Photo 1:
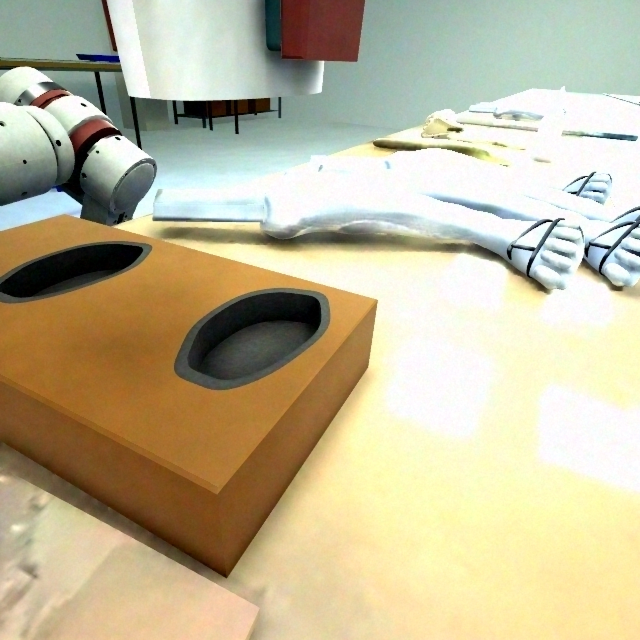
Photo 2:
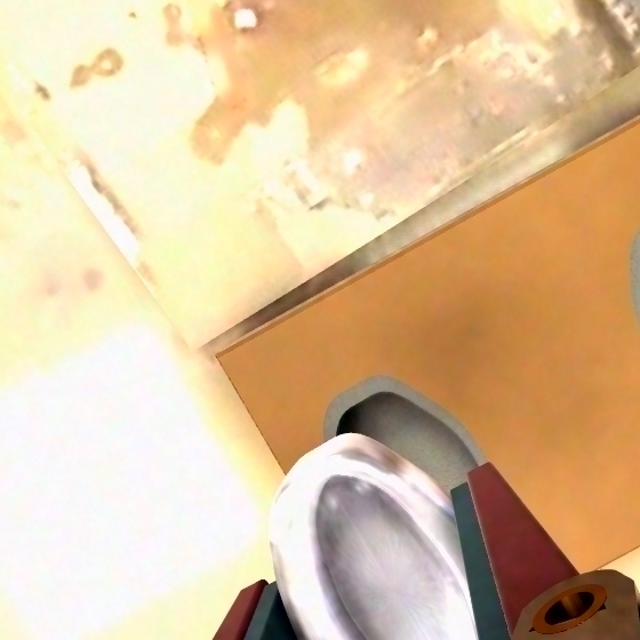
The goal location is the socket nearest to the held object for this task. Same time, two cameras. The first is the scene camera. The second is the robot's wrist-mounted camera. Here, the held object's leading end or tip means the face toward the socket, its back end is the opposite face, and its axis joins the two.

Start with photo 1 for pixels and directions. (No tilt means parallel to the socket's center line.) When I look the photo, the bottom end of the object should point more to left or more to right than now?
left
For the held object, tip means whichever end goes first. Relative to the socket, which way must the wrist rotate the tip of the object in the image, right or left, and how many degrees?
Left, 2 degrees
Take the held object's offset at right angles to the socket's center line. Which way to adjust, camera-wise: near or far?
Far.
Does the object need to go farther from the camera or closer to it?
Farther from the camera, by 6.1 mm.
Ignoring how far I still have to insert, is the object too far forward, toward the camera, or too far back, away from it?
It's too far forward.
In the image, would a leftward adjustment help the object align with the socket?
No
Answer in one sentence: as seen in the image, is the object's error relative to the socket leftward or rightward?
Its error is leftward.
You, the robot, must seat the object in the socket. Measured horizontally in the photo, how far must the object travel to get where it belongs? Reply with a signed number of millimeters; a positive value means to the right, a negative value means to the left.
+3.3 mm
